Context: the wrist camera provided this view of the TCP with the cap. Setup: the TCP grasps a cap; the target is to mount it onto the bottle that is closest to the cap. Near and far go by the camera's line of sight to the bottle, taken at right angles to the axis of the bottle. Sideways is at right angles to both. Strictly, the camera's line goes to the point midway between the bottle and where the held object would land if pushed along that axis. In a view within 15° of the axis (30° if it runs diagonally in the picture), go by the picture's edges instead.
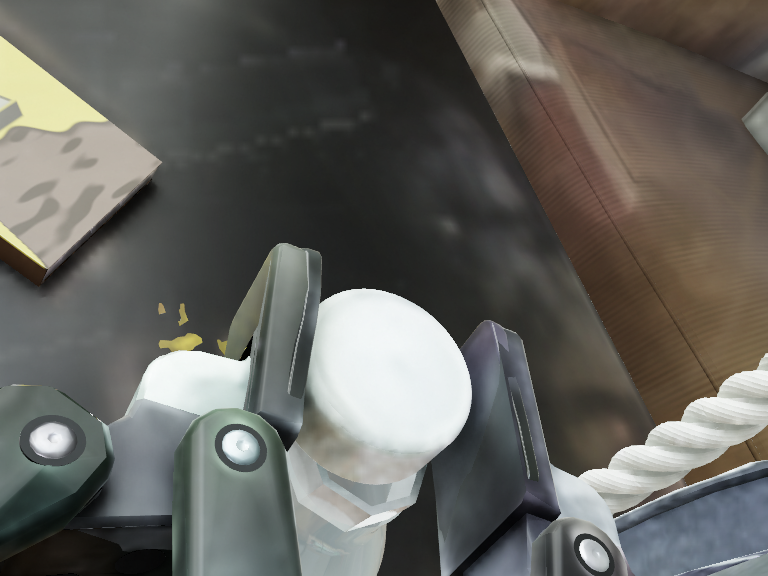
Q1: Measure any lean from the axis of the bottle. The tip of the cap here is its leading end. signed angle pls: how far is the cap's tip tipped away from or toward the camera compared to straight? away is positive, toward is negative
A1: +5°
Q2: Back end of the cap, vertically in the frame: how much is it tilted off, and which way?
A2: 6°, up
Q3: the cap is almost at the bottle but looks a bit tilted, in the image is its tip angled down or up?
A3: its tip is angled down.
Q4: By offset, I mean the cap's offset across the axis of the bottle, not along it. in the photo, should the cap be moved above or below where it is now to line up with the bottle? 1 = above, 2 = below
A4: 2
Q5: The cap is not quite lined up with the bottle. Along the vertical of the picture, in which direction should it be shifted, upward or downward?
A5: Downward
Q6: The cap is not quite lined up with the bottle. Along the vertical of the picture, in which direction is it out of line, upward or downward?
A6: Upward
